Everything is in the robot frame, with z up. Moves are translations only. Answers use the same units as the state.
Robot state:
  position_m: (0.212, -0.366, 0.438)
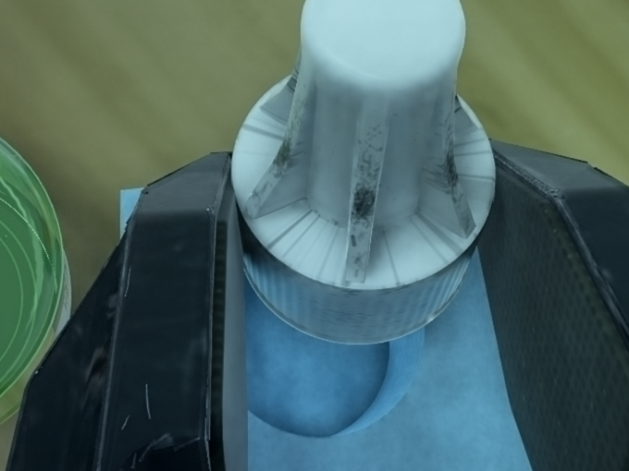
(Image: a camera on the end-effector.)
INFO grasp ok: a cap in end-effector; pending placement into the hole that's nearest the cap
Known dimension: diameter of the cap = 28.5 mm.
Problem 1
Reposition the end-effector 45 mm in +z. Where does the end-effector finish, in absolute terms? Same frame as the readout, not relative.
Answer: (0.212, -0.366, 0.483)
